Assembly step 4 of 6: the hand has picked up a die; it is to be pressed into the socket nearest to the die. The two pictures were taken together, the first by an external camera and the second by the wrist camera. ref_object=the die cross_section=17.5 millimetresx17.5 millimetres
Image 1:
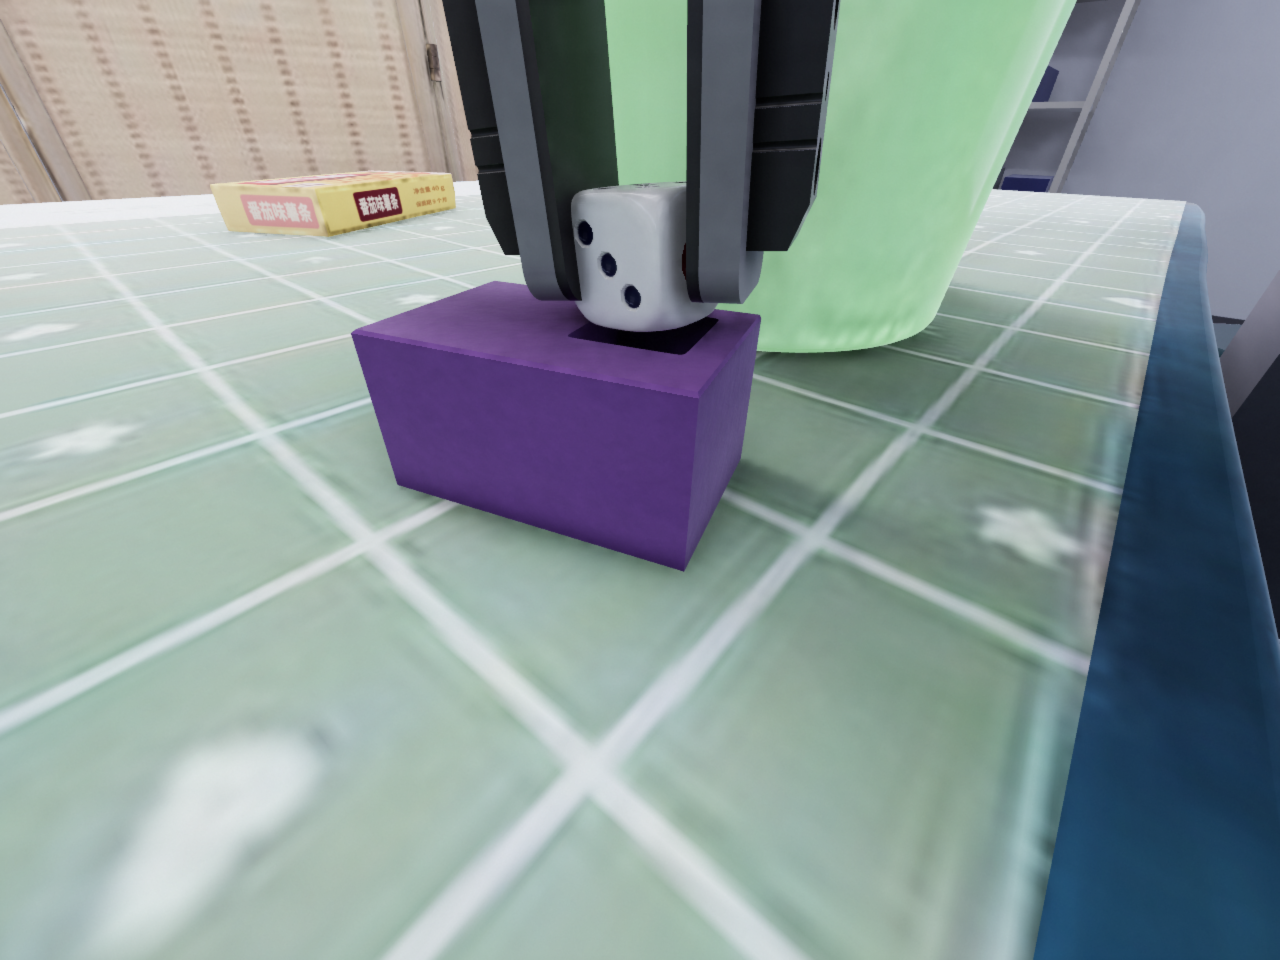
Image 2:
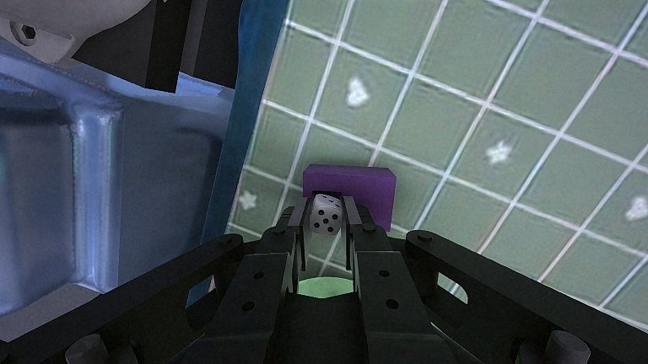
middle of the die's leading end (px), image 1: [651, 316]
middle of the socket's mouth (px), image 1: [646, 327]
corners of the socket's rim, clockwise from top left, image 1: [564, 336], [618, 305], [720, 318], [683, 355]
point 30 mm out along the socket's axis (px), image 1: [652, 77]
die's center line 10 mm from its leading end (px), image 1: [647, 245]
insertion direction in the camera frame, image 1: [-0.01, 0.83, 0.56]
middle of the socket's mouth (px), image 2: [326, 205]
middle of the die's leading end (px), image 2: [326, 208]
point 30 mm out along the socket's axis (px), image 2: [320, 228]
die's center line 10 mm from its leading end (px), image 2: [325, 215]
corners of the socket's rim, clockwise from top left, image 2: [311, 190], [342, 192], [340, 220], [311, 218]
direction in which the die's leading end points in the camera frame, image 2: [0.01, -0.26, 0.96]
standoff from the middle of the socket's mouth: 1 mm
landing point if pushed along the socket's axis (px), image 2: [326, 207]
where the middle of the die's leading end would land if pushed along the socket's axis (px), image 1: [650, 324]

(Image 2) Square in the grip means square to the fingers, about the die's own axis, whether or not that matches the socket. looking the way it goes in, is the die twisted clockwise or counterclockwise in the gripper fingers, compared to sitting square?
clockwise

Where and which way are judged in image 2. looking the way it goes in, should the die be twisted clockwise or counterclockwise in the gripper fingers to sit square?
counterclockwise

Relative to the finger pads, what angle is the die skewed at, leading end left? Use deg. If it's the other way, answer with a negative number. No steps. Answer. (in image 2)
0

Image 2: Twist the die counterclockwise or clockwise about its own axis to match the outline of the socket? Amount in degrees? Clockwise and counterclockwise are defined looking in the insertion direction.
16 deg counterclockwise

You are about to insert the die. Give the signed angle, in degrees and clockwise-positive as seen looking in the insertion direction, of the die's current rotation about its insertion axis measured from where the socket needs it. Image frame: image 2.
+16°

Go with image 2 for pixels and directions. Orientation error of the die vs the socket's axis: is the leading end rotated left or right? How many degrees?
5 deg left

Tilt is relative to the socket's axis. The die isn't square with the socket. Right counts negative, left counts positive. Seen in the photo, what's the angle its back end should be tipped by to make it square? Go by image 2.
5°

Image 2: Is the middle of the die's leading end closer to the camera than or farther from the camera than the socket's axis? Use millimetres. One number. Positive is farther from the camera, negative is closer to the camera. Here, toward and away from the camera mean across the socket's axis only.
2

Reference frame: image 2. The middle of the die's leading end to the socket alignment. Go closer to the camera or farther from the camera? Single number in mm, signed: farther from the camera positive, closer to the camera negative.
-2

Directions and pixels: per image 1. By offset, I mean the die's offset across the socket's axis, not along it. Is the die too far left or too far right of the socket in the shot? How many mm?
Right, 1 mm
